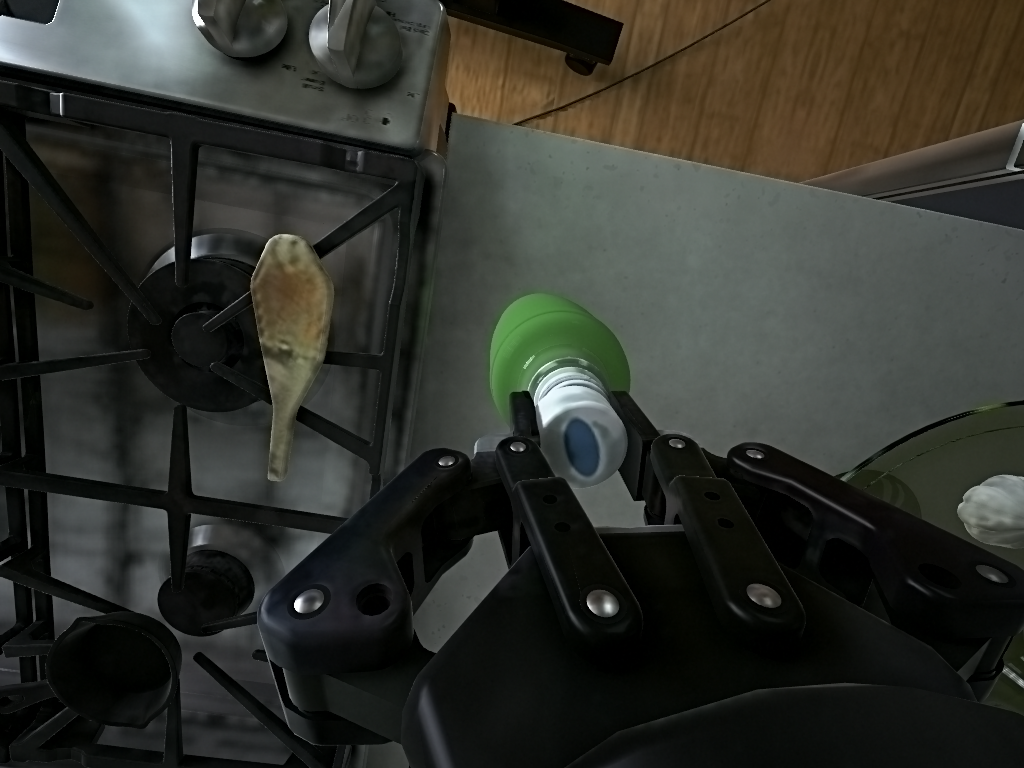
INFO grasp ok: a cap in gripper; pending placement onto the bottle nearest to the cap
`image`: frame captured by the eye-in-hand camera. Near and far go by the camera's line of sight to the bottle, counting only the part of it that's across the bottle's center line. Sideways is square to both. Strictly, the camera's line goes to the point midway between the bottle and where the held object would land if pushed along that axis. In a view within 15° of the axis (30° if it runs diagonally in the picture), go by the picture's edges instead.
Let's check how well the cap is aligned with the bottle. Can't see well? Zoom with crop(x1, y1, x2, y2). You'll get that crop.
crop(520, 330, 690, 500)
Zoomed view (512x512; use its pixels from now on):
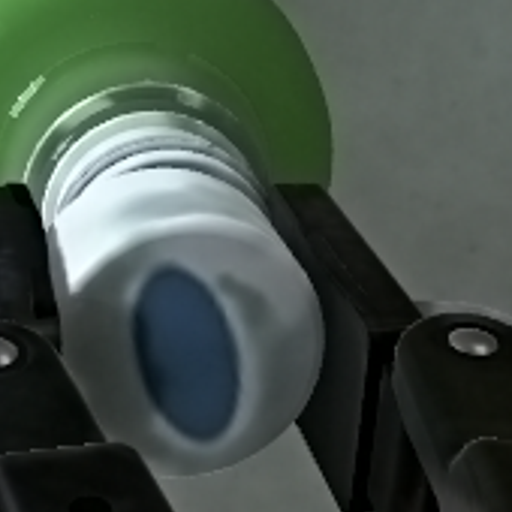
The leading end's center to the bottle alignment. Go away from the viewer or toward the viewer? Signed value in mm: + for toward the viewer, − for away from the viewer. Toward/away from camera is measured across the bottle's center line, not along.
0.0
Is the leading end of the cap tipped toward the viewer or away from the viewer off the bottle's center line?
Toward
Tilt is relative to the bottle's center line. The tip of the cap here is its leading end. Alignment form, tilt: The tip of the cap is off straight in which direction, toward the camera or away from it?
The tip is off straight by 4° toward the camera.
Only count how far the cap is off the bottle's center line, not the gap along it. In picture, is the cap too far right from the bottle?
No
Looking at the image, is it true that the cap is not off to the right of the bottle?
Yes
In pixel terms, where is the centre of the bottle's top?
[172, 262]
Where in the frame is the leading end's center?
[156, 292]
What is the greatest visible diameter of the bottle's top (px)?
219 px
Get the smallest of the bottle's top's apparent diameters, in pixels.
205 px
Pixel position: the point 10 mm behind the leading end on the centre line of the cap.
[173, 328]
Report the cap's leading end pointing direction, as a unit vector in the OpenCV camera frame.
[-0.07, -0.30, 0.95]
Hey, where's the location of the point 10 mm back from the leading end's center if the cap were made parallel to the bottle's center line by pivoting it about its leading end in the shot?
[169, 322]
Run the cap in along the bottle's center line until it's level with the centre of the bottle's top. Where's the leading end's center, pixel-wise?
[148, 274]
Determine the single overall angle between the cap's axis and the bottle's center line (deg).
5°
